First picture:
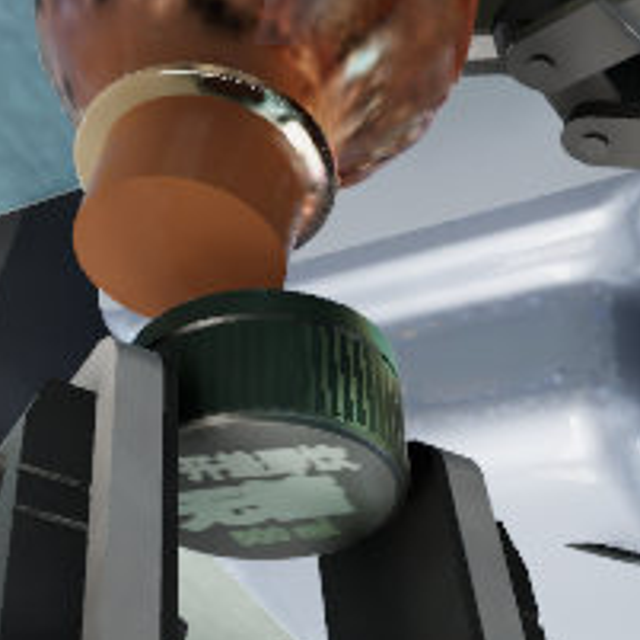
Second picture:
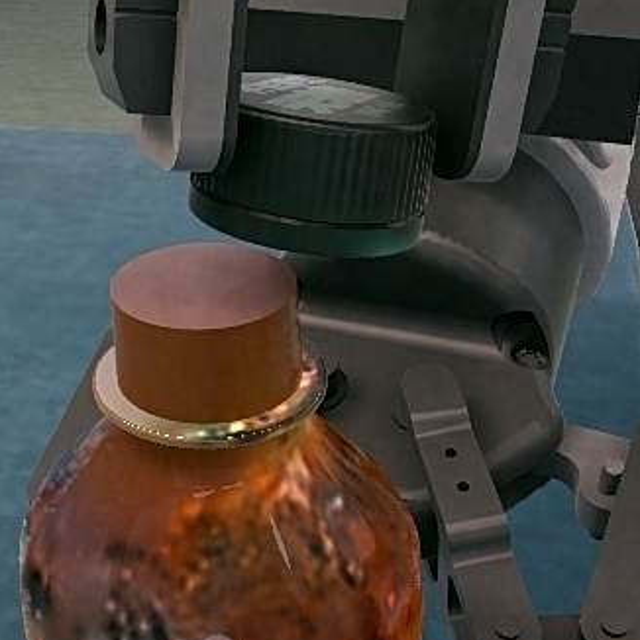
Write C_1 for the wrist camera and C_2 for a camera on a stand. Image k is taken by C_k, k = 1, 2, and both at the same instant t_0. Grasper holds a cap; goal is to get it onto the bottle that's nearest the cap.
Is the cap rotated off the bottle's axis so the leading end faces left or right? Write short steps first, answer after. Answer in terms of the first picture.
Leading end at (257, 373)
10 mm back along its center line: (260, 450)
If it were straight, that would be at (244, 447)
The difference has a component of 16.7 px right
At about 9.44 px/mm, that's 16.7 / 9.44 = 1.8 mm
Its tail end leans asin(1.8 / 10) = 10° that way, so its leading end points left
So: left

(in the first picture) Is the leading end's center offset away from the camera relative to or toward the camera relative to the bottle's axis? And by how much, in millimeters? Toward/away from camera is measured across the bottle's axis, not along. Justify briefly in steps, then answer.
The first picture: leading end at (257, 373), bottle at (177, 257)
The second picture: leading end at (303, 217), bottle at (203, 282)
Let g be the gap along the axis, d the offset away from the first picture's camera, and s the offset to the right in the first picture
s ≈ 11.7 mm
In the first picture it looks 10.3 mm out along the axis: 0.75 g + 0.66 d - 0.04 s = 10.3
In the second picture it looks 8.1 mm out along the axis: 0.89 g - 0.37 d + 0.28 s = 8.1
Solving: g = 8.3 mm, d = 6.9 mm
So: away, 6.9 mm
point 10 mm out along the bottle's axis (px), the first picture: (160, 324)
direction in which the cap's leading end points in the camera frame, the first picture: [0.06, -0.73, 0.68]
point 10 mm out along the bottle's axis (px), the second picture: (201, 213)
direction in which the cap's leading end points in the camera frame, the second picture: [-0.12, 0.90, 0.41]
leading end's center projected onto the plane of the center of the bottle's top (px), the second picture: (302, 273)
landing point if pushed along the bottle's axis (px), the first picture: (267, 317)

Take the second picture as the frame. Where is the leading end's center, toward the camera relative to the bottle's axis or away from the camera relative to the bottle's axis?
away

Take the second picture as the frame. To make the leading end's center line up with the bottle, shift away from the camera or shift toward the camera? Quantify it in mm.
toward, 2.3 mm
